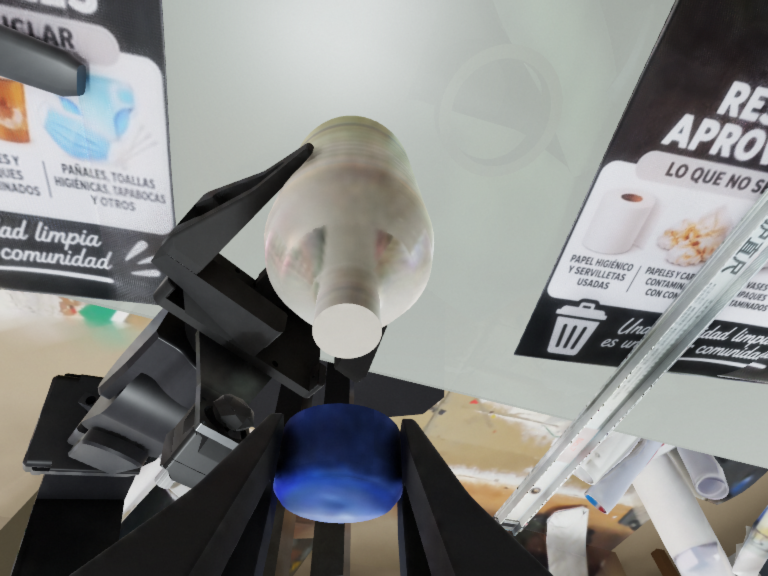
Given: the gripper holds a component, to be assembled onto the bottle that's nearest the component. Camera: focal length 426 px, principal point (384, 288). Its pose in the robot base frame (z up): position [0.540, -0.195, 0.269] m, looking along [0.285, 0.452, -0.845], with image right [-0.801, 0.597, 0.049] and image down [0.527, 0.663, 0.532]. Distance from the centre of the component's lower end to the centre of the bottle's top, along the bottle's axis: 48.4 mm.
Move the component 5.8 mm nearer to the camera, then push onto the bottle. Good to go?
Not yet. That move goes the wrong way. Swing the component's tail end 8.8 deg nearer to the camera, pivoting on its leading end. Move the component 5.8 mm further from the camera. Then slide it straight on.

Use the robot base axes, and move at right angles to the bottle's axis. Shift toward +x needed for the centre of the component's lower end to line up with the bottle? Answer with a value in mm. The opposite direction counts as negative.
3.6

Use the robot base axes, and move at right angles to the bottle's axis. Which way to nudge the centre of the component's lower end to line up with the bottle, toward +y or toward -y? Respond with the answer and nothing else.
+y

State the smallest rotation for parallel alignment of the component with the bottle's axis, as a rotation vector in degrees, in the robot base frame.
[6, -7, 0]

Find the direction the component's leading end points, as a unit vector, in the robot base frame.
[-0.12, -0.10, -0.99]

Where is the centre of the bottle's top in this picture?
(347, 332)

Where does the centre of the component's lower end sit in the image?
(342, 436)

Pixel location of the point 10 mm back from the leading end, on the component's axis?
(339, 477)

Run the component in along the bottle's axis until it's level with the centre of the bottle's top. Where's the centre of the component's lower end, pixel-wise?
(347, 318)

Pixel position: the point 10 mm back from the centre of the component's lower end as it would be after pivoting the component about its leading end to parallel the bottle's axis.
(340, 473)

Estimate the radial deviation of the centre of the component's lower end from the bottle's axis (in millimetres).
5.8
